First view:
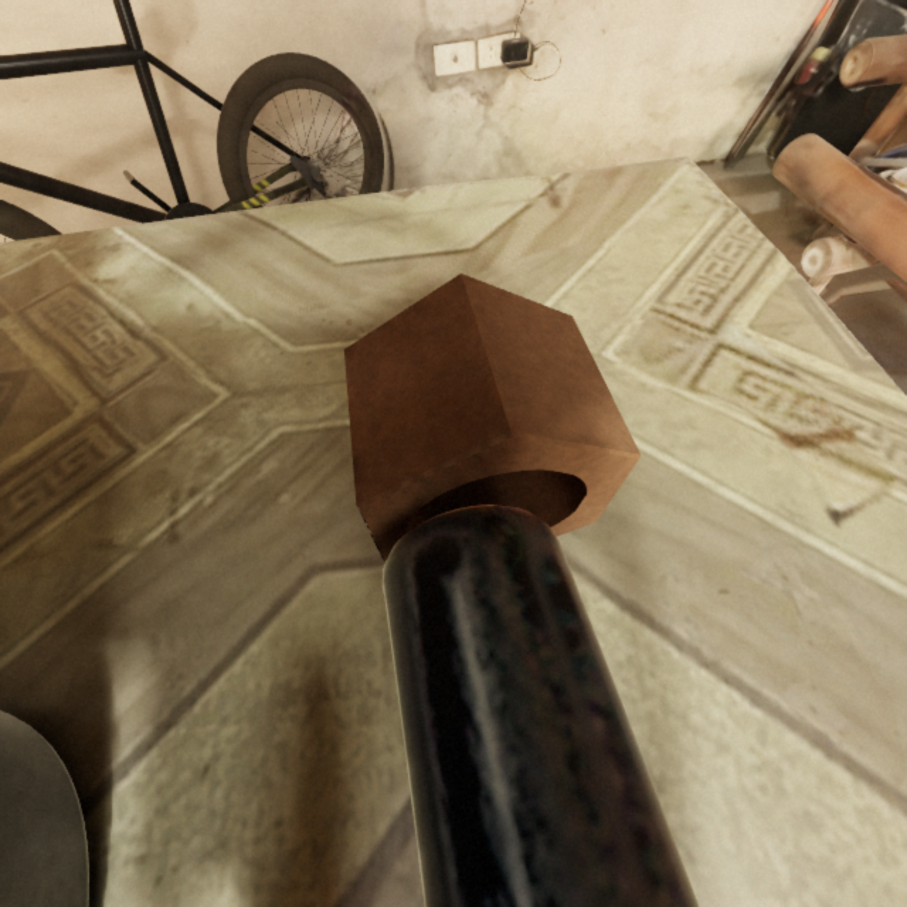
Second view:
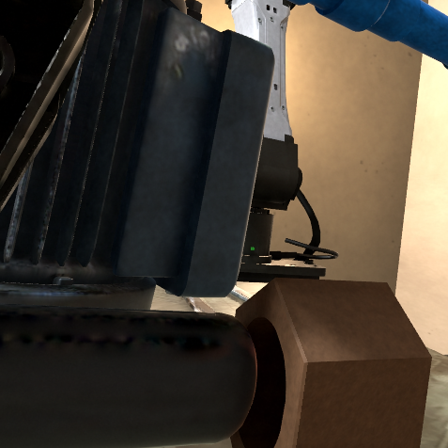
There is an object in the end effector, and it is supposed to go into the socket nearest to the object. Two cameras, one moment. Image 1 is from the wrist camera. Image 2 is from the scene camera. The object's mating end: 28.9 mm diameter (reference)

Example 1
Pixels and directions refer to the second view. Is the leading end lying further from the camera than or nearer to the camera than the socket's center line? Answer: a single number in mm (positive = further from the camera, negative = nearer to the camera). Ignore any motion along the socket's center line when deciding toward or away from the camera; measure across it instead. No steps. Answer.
5.8
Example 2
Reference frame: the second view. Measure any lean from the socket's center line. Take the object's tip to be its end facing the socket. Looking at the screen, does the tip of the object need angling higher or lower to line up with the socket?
Higher
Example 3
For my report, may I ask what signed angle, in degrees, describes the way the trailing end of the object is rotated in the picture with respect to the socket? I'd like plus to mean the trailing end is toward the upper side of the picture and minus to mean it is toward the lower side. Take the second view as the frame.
+1.6°
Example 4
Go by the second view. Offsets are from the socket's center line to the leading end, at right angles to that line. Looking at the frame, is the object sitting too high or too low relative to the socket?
Too high
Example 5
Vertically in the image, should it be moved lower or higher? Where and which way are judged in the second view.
Lower
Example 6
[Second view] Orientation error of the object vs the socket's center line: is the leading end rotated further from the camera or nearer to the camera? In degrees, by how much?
further, 1.7°
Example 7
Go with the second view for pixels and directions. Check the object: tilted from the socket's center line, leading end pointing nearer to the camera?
no
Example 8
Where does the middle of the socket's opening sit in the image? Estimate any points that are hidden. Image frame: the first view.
(497, 516)
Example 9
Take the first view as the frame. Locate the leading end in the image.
(463, 531)
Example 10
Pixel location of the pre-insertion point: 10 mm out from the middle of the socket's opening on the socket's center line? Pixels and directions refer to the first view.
(512, 573)
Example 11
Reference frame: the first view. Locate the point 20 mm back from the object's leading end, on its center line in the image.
(493, 659)
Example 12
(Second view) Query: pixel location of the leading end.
(242, 375)
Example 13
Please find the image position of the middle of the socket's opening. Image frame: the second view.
(257, 385)
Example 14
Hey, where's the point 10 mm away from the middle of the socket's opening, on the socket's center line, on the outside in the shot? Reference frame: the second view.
(214, 388)
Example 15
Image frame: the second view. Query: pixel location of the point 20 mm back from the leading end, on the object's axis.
(155, 377)
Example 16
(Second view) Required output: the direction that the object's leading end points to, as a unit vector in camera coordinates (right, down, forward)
[0.83, 0.17, 0.53]
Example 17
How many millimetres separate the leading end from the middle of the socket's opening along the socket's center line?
1.6 mm
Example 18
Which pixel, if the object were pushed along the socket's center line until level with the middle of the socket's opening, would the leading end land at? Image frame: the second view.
(248, 375)
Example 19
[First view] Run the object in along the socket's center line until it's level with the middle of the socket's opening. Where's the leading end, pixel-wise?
(461, 522)
